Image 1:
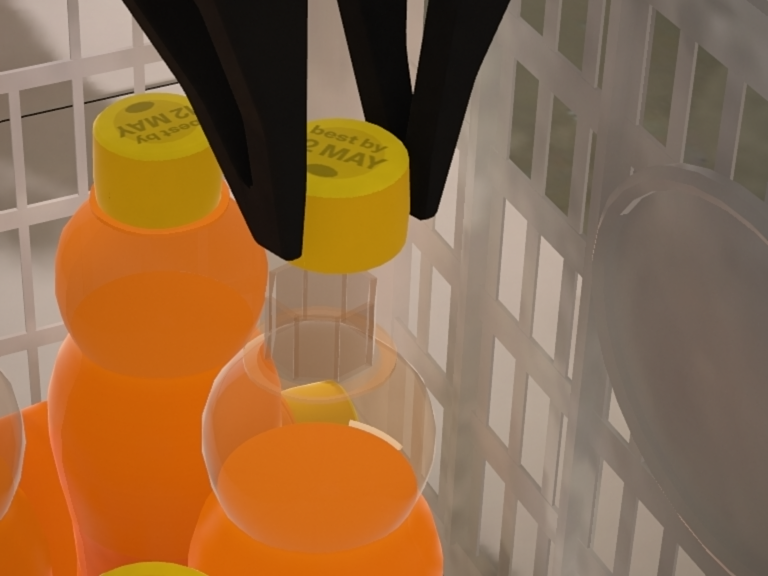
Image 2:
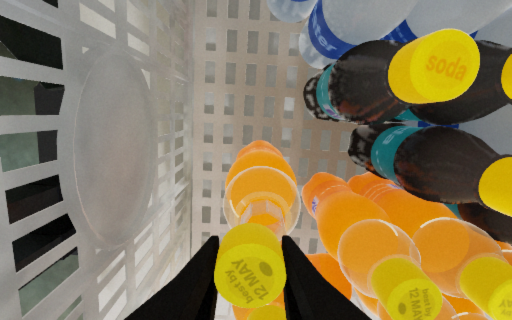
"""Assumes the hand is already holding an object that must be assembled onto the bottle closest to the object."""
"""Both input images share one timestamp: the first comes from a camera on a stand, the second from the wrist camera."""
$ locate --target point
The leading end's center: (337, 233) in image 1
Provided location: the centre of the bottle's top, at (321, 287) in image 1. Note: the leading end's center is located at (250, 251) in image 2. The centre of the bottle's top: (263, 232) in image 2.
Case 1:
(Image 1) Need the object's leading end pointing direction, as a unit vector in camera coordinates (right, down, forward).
[-0.01, 0.81, 0.59]
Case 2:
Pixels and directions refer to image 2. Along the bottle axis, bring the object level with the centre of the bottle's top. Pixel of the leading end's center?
(250, 242)
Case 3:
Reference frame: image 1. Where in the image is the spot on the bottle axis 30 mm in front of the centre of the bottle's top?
(324, 157)
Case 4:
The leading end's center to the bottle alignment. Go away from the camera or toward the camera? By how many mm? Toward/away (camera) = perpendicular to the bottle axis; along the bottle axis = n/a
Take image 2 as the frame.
Toward, 4.9 mm
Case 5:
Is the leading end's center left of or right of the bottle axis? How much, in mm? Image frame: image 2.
Left, 6.1 mm
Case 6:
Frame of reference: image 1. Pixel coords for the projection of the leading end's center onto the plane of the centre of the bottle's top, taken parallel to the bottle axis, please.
(336, 266)
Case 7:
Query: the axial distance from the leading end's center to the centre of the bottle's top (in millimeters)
8.1 mm
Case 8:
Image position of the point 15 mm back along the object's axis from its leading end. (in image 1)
(337, 169)
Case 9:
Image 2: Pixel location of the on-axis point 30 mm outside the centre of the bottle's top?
(265, 272)
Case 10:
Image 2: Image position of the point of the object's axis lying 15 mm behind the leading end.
(250, 272)
